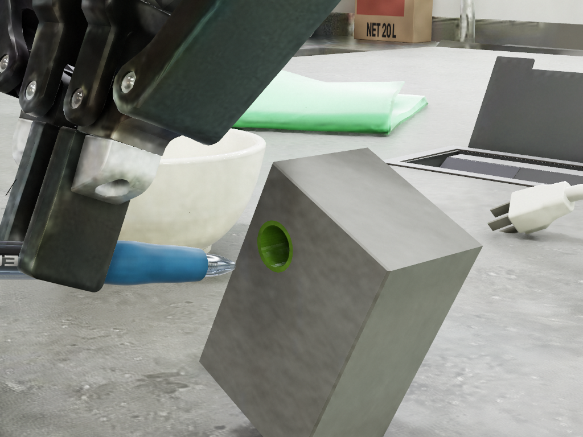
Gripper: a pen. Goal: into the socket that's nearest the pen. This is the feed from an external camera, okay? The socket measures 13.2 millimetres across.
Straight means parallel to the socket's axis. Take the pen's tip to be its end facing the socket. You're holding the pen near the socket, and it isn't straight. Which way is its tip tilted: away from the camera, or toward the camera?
away

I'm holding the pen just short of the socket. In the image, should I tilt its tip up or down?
Up

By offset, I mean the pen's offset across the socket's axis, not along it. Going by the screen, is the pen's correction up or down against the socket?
The correction is up on the screen.
